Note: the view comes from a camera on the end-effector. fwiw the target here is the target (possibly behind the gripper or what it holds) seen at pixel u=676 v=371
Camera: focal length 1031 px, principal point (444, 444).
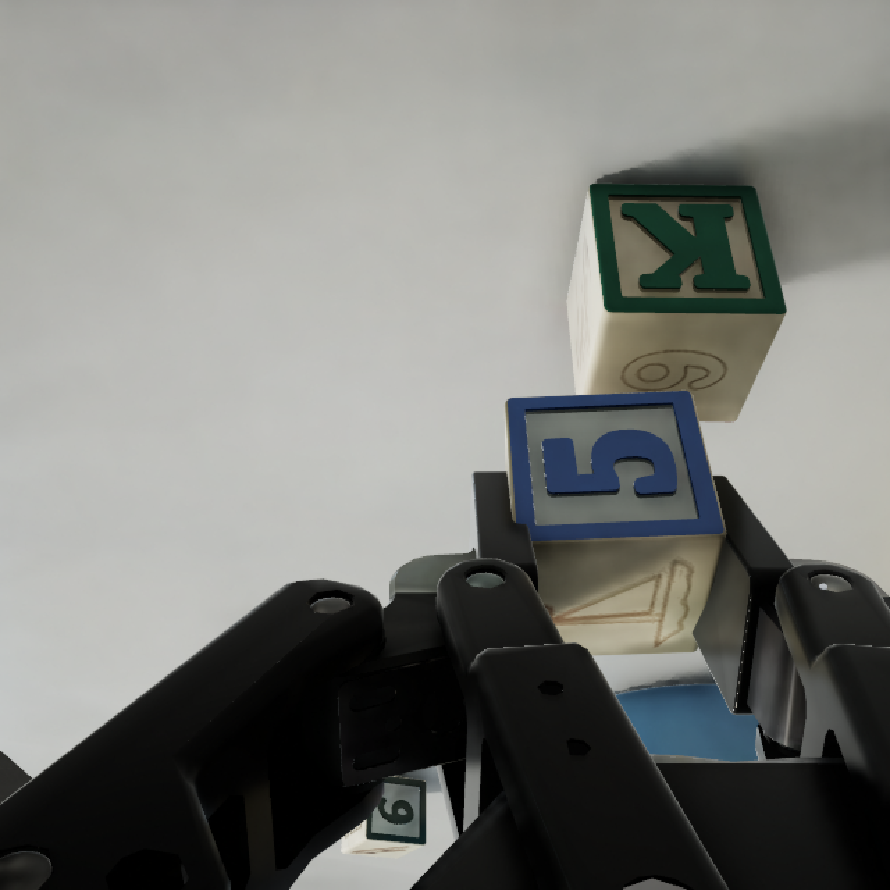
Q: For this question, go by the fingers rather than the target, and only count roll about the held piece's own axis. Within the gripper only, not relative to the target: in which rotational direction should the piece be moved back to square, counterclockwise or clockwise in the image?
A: Clockwise

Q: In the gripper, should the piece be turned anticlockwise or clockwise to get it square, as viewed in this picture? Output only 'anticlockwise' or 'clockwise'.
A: clockwise

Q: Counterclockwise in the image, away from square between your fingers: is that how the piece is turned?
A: Yes

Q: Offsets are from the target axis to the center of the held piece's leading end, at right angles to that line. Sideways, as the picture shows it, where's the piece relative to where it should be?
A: Too far left

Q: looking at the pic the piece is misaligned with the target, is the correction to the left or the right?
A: to the right

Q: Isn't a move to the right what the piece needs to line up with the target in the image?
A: Yes

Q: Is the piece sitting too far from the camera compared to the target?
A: Yes

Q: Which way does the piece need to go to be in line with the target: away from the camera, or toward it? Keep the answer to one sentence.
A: It needs to go toward the camera.

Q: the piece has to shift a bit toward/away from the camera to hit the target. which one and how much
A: toward, 3.4 mm

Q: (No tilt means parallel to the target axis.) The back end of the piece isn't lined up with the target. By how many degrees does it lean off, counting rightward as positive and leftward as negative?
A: +2°

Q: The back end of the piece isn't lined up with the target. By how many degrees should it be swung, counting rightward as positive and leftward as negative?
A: -2°

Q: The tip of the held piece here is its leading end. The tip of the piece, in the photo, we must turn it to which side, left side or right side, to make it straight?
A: right

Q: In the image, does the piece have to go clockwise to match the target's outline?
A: Yes.

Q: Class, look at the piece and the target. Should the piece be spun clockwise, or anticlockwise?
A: clockwise

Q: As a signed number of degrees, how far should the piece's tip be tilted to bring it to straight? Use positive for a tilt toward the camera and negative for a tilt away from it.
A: +9°
